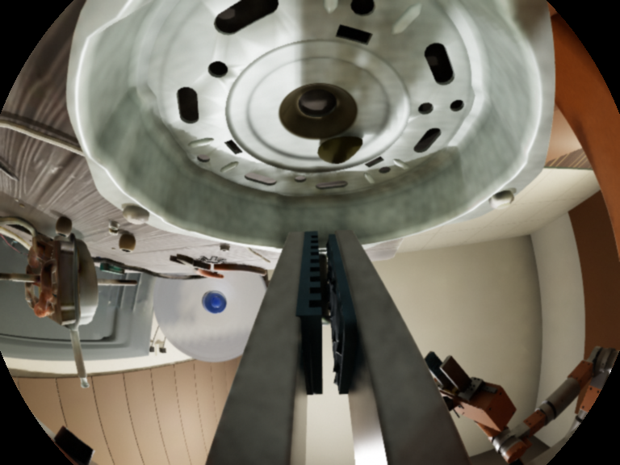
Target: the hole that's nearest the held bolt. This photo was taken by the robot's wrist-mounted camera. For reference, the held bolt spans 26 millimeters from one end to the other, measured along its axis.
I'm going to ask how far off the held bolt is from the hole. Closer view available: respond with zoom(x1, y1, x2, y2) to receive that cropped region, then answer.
zoom(280, 240, 390, 350)
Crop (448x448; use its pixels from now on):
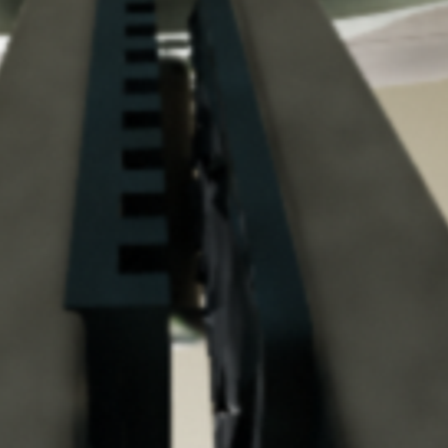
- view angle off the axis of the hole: 77°
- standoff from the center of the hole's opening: 2.1 mm
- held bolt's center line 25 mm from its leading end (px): (176, 333)
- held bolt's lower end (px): (166, 58)
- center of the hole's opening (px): (171, 44)
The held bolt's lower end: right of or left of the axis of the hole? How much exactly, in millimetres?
left, 0.4 mm
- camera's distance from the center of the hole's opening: 8.8 cm
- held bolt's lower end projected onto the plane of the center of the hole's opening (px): (165, 36)
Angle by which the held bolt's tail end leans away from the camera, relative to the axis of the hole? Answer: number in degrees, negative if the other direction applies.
-12
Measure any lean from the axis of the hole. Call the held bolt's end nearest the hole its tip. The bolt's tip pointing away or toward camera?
away
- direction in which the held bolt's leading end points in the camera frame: [-0.02, -0.86, 0.50]
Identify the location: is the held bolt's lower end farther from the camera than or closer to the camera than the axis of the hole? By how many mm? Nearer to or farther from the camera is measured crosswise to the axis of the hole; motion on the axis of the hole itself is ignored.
closer, 3.5 mm
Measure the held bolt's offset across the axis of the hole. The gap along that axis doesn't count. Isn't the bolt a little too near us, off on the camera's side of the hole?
Yes
